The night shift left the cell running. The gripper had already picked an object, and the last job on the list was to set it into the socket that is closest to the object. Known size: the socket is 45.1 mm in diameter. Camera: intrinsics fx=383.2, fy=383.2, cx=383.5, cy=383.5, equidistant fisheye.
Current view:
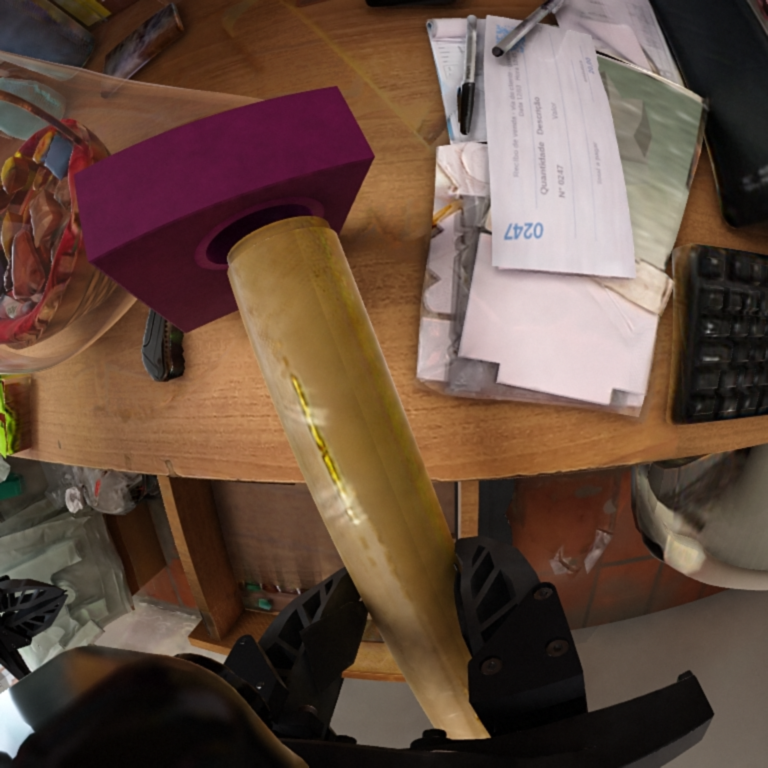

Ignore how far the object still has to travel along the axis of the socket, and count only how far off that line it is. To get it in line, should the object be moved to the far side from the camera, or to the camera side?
To the far side from the camera, 6 mm.
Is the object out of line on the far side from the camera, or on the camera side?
On the camera side, 6 mm.
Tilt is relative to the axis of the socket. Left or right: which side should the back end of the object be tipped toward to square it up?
Right
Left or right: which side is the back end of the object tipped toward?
Left
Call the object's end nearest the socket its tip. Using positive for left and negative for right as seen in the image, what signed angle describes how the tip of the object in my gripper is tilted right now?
-3°
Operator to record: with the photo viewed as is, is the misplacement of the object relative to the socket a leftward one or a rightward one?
Rightward
